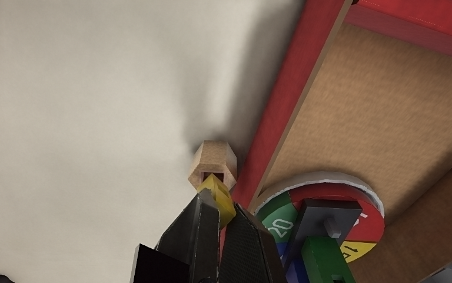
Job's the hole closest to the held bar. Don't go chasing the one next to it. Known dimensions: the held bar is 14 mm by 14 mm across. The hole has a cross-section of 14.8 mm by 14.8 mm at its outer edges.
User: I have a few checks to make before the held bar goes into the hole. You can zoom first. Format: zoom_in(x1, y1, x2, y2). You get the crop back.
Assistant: zoom_in(160, 160, 260, 260)
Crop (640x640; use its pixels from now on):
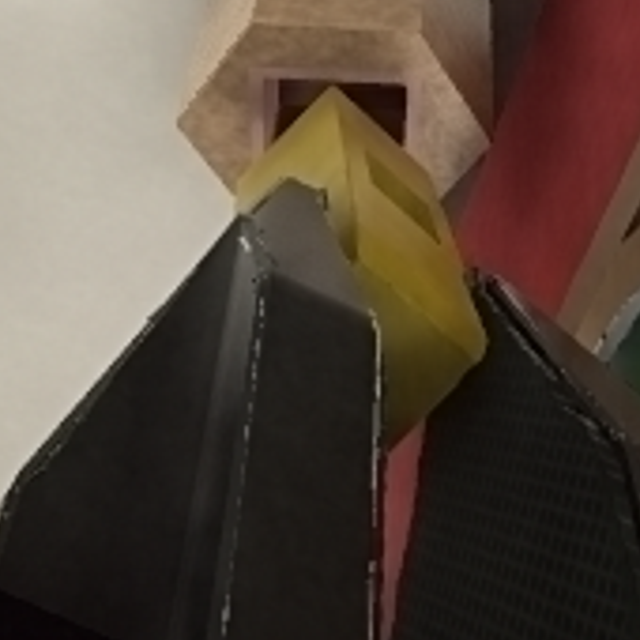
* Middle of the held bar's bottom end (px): [333, 178]
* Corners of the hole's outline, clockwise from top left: [262, 77], [408, 84], [402, 190], [264, 182]
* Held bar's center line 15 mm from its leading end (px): [342, 237]
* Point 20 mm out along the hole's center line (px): [316, 287]
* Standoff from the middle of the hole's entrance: 0.006 m
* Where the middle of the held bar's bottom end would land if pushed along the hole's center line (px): [338, 136]
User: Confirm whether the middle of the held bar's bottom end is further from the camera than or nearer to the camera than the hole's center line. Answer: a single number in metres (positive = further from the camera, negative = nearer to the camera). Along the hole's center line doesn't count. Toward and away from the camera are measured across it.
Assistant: 0.000
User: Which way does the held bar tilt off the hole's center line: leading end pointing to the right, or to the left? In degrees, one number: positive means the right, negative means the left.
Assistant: -5
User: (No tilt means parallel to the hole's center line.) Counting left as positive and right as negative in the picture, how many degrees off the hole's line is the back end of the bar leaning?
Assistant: -5°
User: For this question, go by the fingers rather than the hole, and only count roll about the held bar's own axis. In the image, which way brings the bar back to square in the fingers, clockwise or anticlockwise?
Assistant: anticlockwise
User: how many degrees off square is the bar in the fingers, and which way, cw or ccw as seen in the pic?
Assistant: 15° cw
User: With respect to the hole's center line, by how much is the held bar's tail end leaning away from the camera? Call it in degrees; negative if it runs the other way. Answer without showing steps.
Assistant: -26
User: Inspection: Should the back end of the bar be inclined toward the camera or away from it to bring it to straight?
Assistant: The back end should be inclined 26° away from the camera.
